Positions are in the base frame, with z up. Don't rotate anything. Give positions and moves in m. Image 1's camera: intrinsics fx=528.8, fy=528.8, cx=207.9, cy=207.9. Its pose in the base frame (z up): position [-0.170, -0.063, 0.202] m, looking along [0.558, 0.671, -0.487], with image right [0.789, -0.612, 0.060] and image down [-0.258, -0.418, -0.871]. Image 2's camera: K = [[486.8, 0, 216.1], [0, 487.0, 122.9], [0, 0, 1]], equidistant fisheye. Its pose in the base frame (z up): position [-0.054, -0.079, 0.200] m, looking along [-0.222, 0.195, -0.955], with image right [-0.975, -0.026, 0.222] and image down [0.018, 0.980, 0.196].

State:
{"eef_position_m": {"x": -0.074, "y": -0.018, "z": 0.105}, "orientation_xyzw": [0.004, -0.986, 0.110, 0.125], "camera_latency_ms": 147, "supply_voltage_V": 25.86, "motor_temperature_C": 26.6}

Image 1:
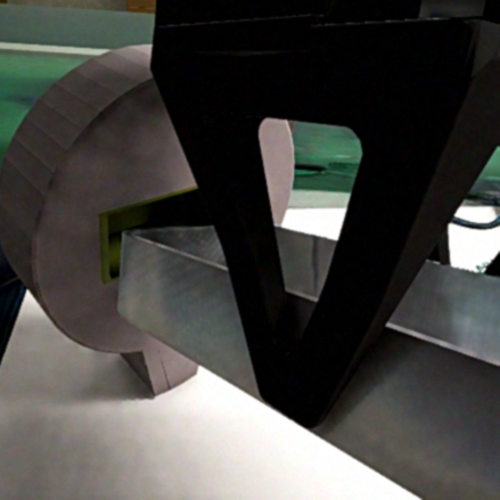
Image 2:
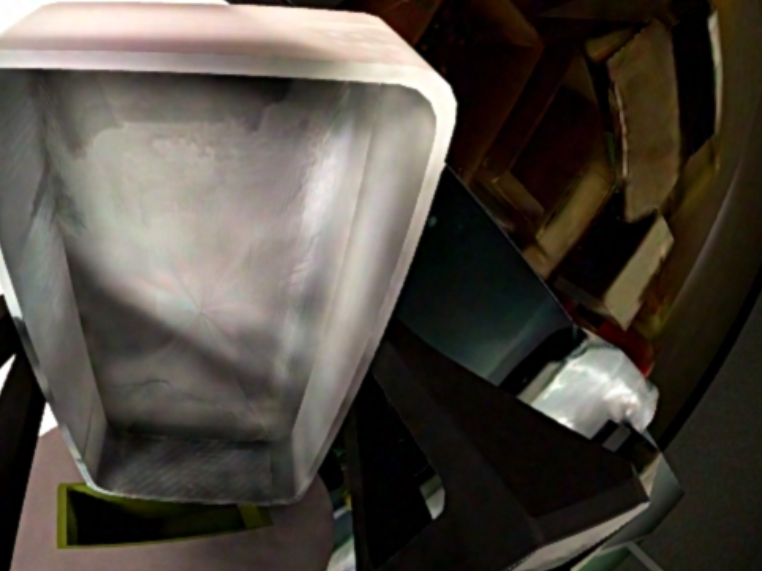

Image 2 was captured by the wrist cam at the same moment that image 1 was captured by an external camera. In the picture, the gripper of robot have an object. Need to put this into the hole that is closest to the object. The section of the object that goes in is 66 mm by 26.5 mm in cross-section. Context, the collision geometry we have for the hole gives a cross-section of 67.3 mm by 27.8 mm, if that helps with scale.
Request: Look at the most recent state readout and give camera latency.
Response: 147 ms

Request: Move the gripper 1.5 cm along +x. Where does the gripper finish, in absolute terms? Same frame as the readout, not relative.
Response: {"x": -0.059, "y": -0.018, "z": 0.105}
